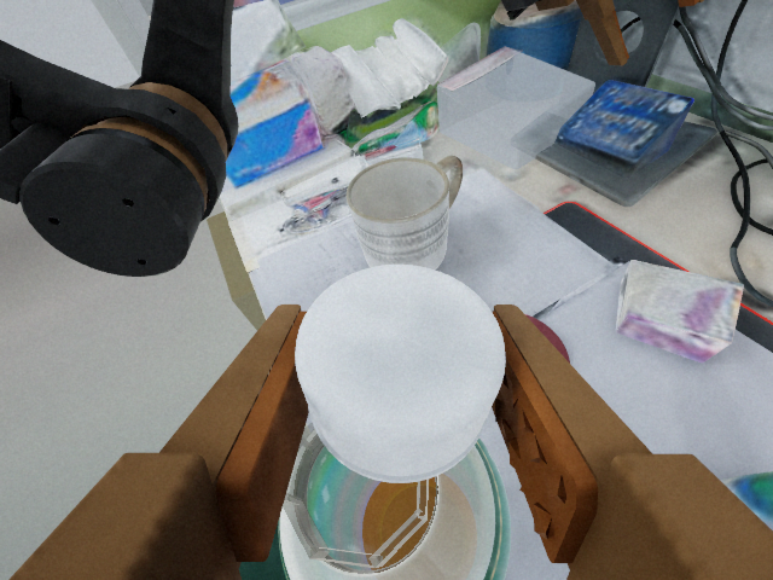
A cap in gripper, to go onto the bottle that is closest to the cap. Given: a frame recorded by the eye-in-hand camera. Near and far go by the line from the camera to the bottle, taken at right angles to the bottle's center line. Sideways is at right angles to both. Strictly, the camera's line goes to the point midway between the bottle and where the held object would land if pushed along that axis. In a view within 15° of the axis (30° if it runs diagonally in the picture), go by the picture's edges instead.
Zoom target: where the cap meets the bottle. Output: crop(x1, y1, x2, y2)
crop(160, 100, 640, 580)
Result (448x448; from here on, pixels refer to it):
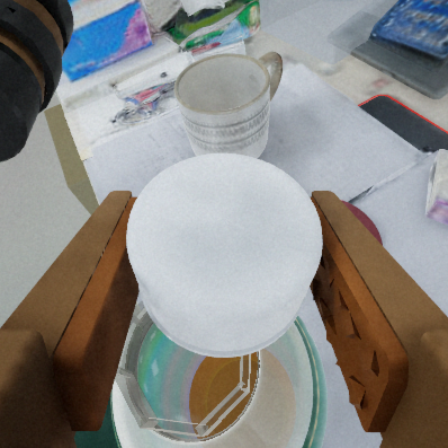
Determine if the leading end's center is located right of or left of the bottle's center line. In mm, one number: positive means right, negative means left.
13.1
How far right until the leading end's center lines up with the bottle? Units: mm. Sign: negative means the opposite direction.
-13.1
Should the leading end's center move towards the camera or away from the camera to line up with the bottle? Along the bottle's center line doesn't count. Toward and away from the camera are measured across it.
Towards
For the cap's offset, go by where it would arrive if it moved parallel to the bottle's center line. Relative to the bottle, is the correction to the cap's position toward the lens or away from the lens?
Toward the lens
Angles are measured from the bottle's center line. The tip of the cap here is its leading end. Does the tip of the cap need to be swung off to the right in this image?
Yes.
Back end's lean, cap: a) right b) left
a
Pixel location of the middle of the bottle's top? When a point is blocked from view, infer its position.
[181, 347]
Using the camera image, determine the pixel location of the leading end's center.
[222, 266]
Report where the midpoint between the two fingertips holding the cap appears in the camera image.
[221, 221]
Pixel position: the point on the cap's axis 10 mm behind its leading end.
[223, 238]
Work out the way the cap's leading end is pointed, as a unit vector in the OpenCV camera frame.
[0.01, 0.66, 0.75]
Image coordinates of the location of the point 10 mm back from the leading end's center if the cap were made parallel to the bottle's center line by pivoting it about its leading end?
[215, 242]
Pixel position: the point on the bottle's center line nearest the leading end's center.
[176, 343]
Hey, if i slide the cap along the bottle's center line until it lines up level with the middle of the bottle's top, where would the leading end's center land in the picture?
[224, 274]
